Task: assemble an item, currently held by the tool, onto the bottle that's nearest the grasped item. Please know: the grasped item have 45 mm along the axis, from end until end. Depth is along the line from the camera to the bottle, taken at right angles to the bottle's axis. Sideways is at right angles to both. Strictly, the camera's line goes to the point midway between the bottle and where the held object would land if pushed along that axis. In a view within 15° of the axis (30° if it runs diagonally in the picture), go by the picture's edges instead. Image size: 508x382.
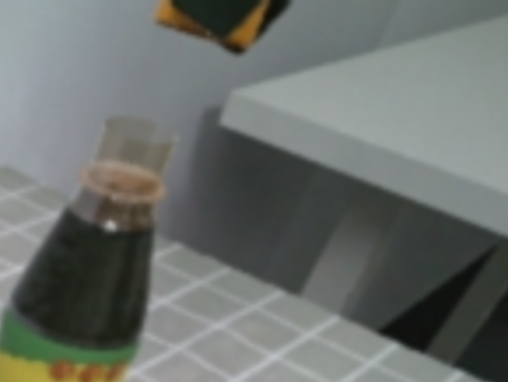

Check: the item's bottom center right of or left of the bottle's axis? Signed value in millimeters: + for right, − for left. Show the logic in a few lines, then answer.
Bottom at (200, 34), bottle at (125, 174)
Gap along the axis ≈ 43.8 mm
Pushed straight on, it lands at (145, 181)
Its miss has a component of 21.6 px right
Scale that way ≈ 2.89 px/mm
Offset = 21.6 / 2.89 = 7.5 mm
=> 7.5

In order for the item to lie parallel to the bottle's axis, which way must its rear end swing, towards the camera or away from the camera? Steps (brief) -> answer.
If it were straight, the item would be seen about 79° from end-on
It's seen about 93° from end-on
Its rear end leans 93 - 79 = 14° away from the camera, so its bottom points towards the camera
=> towards

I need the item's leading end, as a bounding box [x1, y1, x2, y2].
[151, 20, 249, 48]

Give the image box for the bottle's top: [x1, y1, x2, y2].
[89, 159, 161, 189]

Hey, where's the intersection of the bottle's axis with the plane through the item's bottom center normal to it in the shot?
(177, 27)
